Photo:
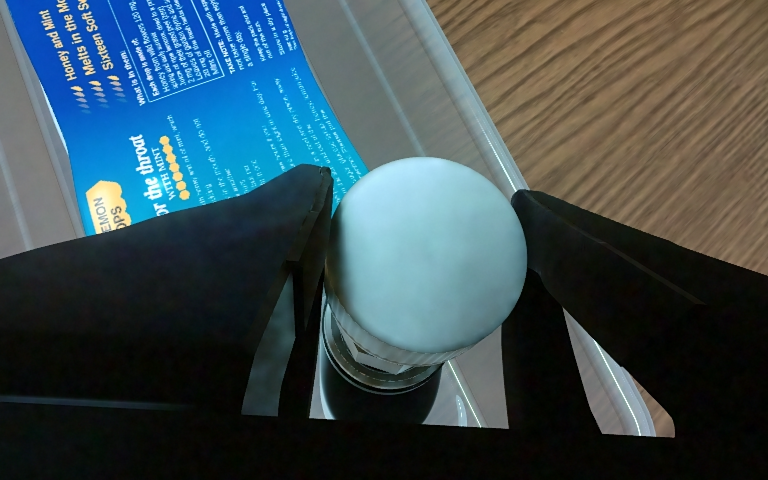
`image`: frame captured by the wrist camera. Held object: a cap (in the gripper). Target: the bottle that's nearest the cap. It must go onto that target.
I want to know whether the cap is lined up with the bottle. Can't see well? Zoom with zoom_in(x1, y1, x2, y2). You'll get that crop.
zoom_in(250, 90, 590, 430)
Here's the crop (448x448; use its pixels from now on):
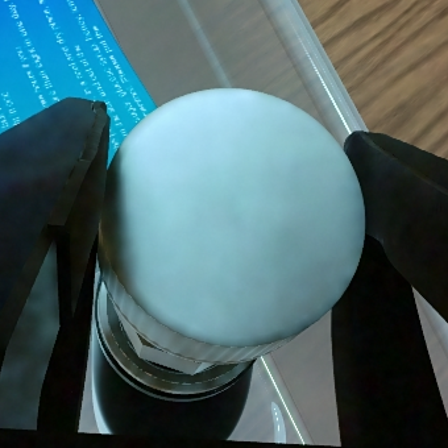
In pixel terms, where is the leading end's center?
(216, 243)
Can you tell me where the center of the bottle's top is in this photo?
(193, 285)
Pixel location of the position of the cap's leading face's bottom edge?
(217, 364)
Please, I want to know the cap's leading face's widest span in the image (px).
240 px
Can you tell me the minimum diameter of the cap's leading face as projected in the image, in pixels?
230 px
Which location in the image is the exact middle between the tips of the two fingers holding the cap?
(221, 157)
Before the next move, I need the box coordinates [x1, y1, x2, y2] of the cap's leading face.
[97, 131, 333, 363]
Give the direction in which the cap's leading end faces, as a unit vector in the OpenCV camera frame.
[-0.08, 0.28, 0.96]
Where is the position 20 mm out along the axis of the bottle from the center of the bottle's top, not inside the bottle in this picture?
(209, 251)
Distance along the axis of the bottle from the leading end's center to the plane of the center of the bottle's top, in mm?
Hard to tell when looking along the axis: roughly 23 to 37 mm. A look from the side would settle it.
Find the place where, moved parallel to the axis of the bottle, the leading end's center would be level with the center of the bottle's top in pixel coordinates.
(192, 295)
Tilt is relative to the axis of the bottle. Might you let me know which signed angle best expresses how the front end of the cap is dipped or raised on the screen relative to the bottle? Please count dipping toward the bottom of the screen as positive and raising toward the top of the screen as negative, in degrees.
-3°
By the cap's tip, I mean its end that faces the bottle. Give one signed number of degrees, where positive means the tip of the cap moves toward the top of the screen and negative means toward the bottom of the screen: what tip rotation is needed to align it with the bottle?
-3
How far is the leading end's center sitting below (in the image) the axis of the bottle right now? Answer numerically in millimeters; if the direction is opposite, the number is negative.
1.6
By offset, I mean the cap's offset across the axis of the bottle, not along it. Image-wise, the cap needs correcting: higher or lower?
Higher
